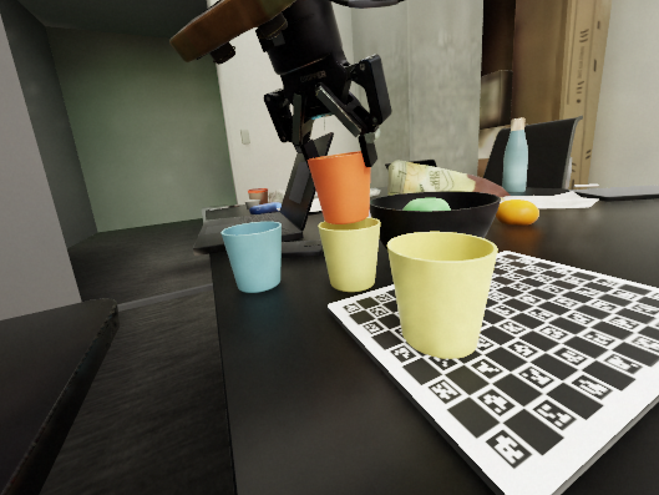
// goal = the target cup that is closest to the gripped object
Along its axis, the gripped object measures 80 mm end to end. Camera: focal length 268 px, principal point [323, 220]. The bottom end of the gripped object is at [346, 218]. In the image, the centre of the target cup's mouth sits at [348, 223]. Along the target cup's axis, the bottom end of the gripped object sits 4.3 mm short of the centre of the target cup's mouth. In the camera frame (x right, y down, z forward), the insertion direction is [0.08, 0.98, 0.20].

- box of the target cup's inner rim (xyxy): [320, 217, 378, 230]
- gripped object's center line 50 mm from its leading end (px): [341, 179]
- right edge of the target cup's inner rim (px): [378, 221]
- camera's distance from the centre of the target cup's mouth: 33.9 cm
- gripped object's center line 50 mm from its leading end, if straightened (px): [344, 179]
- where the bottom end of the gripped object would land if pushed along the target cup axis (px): [346, 221]

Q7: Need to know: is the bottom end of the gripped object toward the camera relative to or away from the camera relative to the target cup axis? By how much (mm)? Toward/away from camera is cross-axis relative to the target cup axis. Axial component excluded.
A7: Can't tell exactly from this view: probably between 6 mm toward and 25 mm away. I'd look again from closer, or from another side.

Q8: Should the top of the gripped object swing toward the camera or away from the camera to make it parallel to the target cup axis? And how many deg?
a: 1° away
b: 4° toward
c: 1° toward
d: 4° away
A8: d

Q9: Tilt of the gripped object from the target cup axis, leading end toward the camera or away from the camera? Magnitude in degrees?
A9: away, 4°

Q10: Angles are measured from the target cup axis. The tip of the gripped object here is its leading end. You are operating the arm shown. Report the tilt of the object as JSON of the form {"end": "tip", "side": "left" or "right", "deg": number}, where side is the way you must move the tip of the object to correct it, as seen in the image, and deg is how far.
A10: {"end": "tip", "side": "left", "deg": 3}

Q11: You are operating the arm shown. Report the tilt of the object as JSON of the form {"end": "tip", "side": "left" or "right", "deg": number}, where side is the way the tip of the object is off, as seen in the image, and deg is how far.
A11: {"end": "tip", "side": "right", "deg": 3}
